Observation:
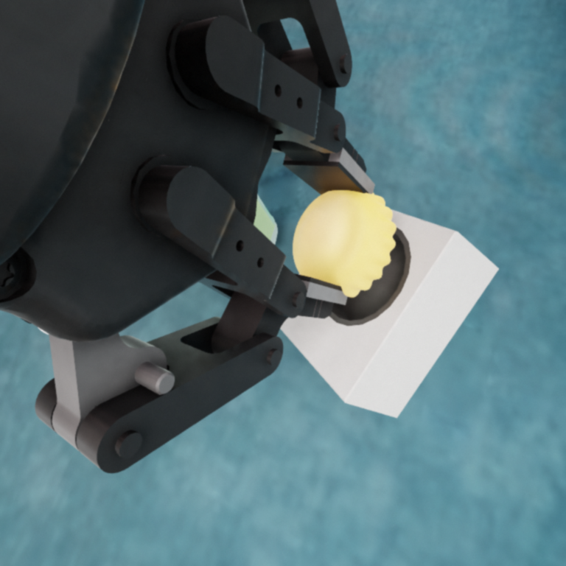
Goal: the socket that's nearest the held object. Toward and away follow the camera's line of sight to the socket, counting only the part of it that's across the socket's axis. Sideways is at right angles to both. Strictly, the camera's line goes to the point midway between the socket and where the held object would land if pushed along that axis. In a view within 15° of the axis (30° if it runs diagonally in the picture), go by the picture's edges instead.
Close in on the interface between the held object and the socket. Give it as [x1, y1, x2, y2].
[270, 170, 490, 390]
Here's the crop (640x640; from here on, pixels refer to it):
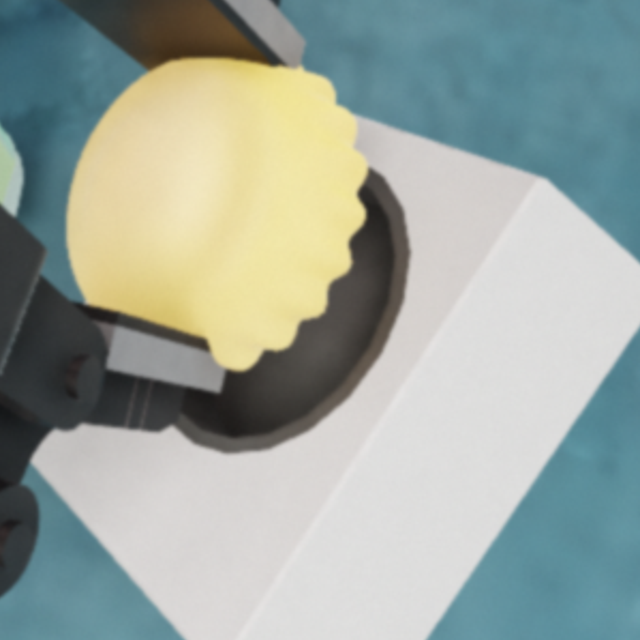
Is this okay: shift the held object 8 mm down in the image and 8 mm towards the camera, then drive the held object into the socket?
No. That move goes the wrong way. Tilt the held object's back end 7 deg up in the image and 8 deg away from the camera, pivoting on its leading end. Move the held object 8 mm down in the image and 8 mm away from the camera. Then push it straight in.
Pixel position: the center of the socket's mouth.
[266, 298]
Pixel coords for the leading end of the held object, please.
[239, 222]
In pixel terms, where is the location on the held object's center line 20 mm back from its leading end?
[146, 184]
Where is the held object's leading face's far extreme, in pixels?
[149, 172]
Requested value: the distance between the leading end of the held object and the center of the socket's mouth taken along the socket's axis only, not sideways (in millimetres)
20 mm
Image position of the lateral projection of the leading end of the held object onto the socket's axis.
[181, 247]
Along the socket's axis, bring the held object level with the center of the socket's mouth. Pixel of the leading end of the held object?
[323, 277]
